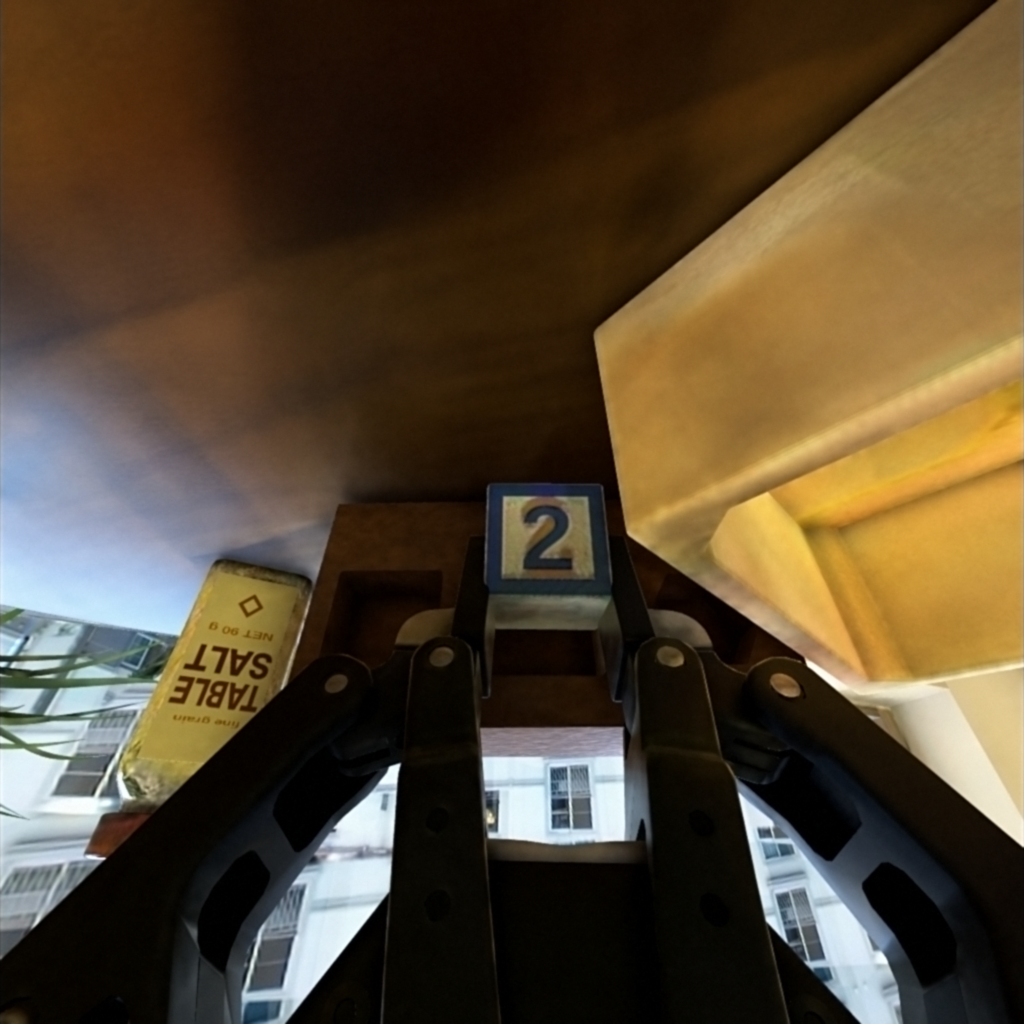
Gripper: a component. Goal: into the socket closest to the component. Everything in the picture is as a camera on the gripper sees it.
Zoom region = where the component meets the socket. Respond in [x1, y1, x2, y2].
[370, 450, 690, 770]
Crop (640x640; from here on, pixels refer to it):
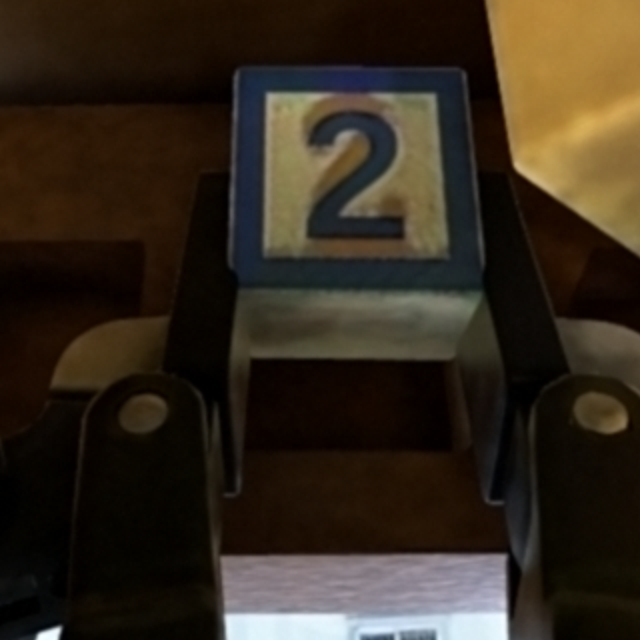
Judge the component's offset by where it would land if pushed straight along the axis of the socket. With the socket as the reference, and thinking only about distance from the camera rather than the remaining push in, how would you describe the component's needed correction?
Closer to the camera
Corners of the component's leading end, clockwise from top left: (250, 164), (440, 163), (456, 361), (245, 361)
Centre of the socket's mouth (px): (345, 335)
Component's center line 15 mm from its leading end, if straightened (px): (350, 203)
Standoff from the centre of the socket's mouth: 9.6 mm
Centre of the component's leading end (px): (347, 257)
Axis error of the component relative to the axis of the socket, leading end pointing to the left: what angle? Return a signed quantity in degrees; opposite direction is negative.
+1
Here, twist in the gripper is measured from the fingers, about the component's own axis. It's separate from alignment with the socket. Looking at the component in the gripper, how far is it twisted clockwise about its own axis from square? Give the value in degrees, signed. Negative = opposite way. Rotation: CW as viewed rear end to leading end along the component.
0
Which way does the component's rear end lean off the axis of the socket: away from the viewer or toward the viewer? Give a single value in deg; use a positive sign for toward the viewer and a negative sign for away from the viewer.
+9
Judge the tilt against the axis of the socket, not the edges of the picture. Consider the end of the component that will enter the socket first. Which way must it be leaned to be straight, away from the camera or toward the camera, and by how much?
Toward the camera, 9°
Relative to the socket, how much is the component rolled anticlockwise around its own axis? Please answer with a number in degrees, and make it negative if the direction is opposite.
-1
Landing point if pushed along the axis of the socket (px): (345, 287)
